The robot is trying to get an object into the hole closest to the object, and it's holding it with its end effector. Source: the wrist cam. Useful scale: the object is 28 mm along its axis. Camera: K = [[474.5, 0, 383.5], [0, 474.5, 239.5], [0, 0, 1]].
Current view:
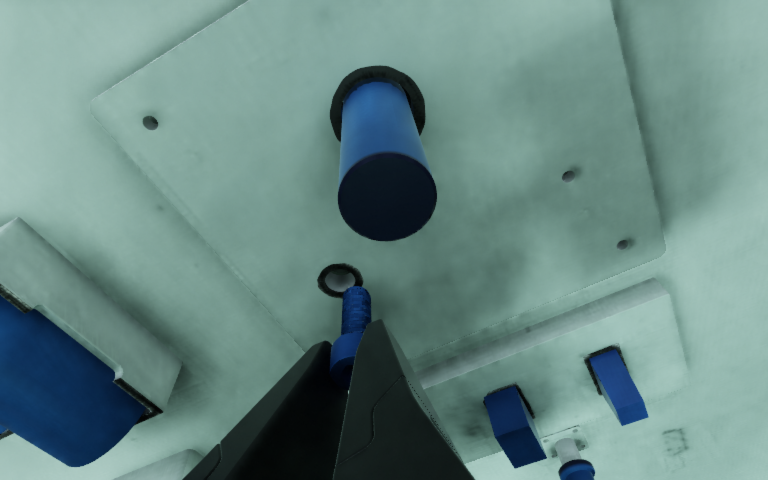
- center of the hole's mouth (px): x=340, y=281
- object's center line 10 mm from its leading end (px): x=356, y=321
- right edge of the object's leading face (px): x=371, y=297
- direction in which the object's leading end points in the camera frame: [-0.04, -0.55, 0.83]
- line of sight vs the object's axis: 40 degrees
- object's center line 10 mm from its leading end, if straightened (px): x=357, y=321
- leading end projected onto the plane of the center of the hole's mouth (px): x=356, y=286
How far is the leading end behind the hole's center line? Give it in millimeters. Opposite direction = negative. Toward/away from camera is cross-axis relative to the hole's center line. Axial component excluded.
+1.9
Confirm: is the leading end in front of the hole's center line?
no
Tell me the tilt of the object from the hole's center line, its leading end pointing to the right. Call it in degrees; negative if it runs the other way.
+1
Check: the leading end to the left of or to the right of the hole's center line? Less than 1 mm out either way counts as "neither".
right
